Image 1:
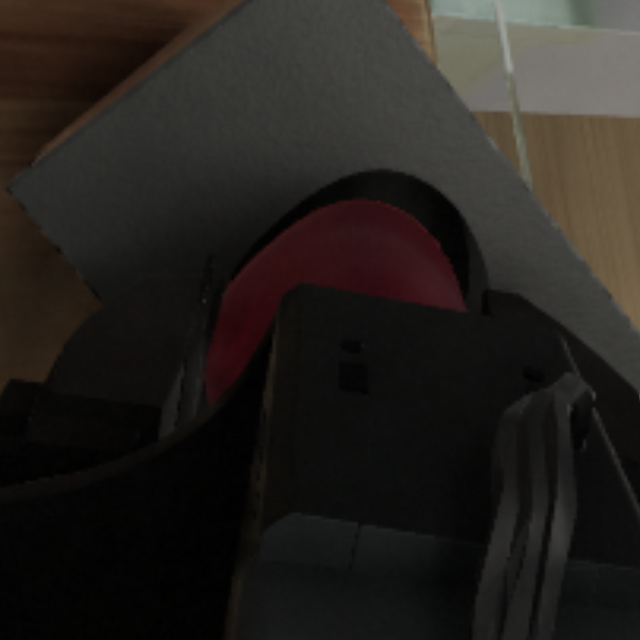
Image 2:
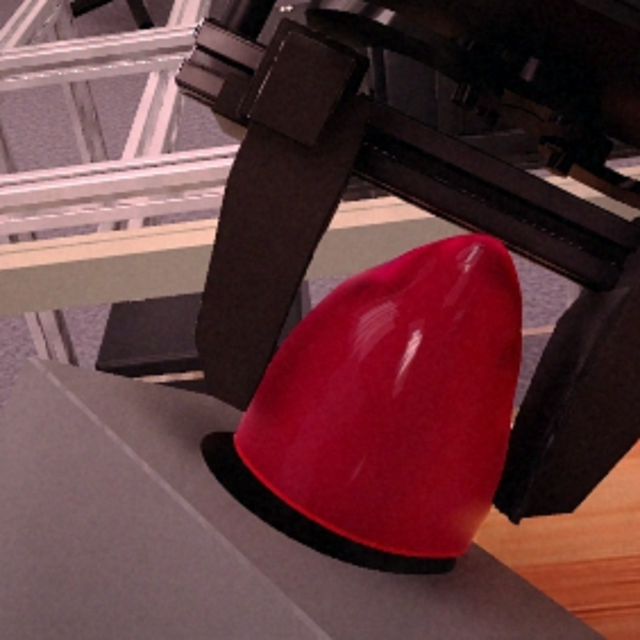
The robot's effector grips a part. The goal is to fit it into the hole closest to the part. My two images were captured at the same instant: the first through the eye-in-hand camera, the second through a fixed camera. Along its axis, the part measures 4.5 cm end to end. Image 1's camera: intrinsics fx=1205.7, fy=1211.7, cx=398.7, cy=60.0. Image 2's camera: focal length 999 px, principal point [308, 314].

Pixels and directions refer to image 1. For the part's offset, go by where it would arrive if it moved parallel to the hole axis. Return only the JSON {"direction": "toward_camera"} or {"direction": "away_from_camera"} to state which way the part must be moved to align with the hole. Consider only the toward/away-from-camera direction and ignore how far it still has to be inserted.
{"direction": "toward_camera"}
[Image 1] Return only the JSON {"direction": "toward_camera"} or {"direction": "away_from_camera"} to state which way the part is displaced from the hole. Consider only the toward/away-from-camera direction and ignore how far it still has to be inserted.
{"direction": "away_from_camera"}
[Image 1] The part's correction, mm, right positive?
3.6 mm
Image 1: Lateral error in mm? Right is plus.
-3.6 mm
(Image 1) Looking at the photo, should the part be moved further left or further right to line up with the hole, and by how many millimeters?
Further right, 3.6 mm
